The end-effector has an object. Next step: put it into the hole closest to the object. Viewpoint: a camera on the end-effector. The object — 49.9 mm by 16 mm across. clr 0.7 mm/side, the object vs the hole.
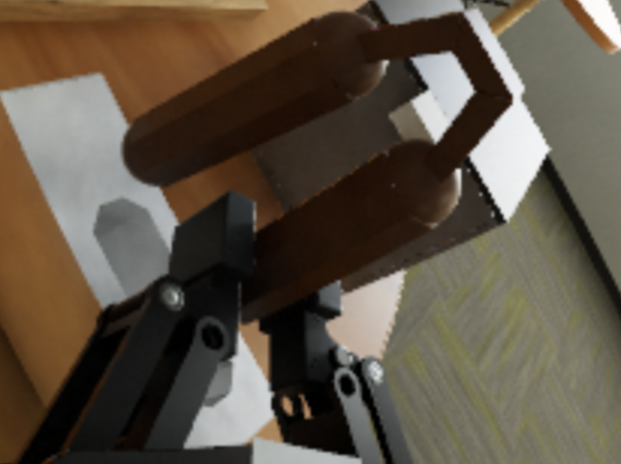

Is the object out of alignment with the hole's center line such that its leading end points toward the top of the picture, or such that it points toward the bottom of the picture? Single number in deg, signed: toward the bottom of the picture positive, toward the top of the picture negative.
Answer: -1
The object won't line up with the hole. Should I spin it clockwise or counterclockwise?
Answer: Spin it 2° clockwise.
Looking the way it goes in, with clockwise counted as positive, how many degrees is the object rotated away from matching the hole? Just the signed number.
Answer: -2
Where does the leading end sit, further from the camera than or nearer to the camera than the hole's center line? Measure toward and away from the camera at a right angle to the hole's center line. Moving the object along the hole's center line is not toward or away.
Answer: Further
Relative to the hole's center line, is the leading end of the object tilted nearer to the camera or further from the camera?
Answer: Nearer
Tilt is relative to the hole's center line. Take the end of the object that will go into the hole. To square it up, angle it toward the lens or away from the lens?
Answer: Away from the lens
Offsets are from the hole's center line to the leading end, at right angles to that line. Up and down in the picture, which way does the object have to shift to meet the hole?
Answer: Down
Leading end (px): (171, 231)
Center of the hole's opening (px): (165, 302)
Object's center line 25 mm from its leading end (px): (250, 190)
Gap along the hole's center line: 7 mm
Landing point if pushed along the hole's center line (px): (154, 241)
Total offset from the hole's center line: 15 mm
